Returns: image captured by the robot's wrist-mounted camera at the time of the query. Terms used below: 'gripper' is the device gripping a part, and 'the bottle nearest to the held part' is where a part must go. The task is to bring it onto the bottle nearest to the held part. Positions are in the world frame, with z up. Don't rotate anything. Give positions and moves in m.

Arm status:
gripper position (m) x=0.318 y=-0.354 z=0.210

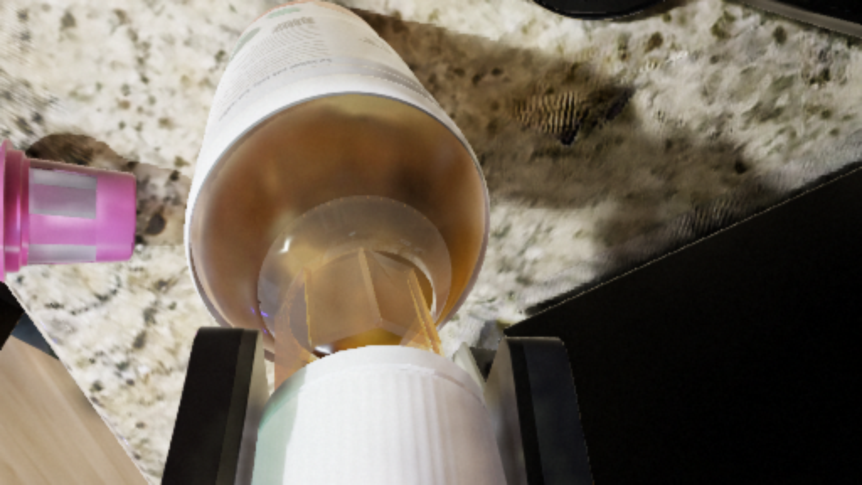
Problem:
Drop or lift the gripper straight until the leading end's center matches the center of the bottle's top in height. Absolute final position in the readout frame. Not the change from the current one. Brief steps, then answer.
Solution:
Now at x=0.318 y=-0.354 z=0.210
Move by x=0.000 y=0.000 z=-0.007
x: 0.318 + 0.000 = 0.318
y: -0.354 + 0.000 = -0.354
z: 0.210 - 0.007 = 0.203
Final answer: x=0.318 y=-0.354 z=0.203
